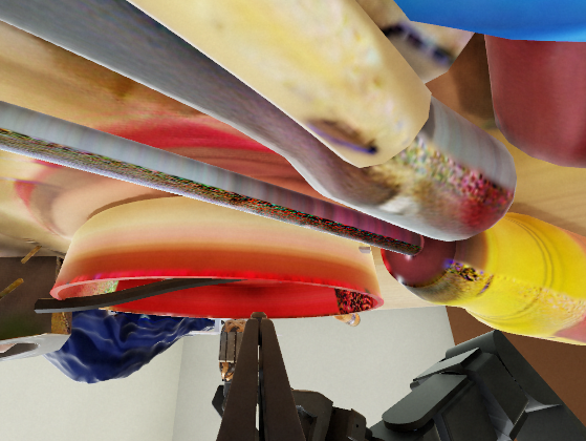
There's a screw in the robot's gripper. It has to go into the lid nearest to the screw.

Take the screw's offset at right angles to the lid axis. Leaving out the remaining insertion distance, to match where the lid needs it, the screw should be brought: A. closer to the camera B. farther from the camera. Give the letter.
B
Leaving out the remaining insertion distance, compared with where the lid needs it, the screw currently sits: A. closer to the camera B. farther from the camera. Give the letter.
A
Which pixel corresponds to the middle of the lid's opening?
(225, 306)
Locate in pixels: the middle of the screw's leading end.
(258, 312)
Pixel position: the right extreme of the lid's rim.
(368, 309)
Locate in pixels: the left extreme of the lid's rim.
(76, 302)
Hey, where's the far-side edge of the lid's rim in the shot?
(229, 318)
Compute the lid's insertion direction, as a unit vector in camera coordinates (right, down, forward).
[0.01, -0.89, 0.46]
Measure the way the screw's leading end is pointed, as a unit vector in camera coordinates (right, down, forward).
[0.02, -0.86, 0.52]
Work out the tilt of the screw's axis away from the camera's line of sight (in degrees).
81
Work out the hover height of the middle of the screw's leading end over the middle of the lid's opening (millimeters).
3
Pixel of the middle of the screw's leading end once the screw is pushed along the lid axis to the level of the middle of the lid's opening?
(258, 302)
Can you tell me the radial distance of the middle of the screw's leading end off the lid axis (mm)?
16
